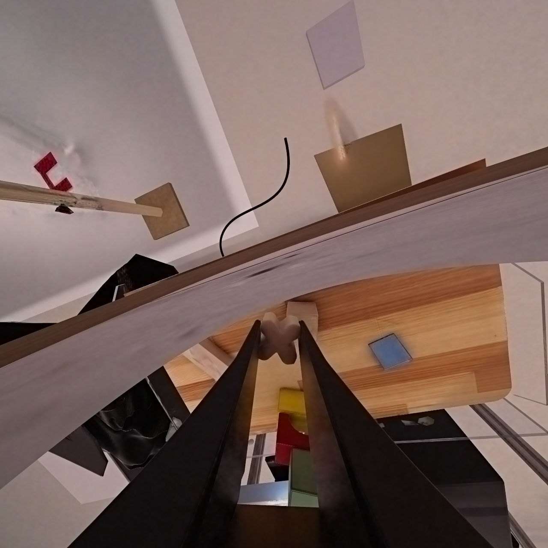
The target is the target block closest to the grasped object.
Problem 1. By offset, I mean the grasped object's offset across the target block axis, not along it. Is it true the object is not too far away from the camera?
Yes
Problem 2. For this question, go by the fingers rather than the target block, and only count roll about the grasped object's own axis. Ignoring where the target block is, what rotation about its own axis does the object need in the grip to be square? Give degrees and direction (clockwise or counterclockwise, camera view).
8° counterclockwise
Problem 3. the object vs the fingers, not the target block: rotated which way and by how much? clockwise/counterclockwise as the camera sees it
clockwise, 8°
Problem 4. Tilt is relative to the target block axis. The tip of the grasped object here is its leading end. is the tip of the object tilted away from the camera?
yes
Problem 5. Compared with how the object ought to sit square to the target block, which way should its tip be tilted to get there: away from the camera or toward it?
Toward it
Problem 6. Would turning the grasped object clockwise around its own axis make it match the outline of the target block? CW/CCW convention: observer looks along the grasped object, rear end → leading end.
No
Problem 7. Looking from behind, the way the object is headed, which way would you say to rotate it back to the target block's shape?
Counterclockwise.
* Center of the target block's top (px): (302, 328)
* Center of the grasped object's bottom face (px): (278, 330)
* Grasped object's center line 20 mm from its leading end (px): (278, 339)
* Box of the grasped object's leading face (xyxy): [259, 310, 298, 349]
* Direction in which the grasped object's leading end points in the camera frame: [0.04, 0.01, 1.00]
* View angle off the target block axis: 32°
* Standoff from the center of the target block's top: 35.1 mm
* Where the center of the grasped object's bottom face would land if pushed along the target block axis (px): (282, 309)
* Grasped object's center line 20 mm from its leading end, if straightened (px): (275, 347)
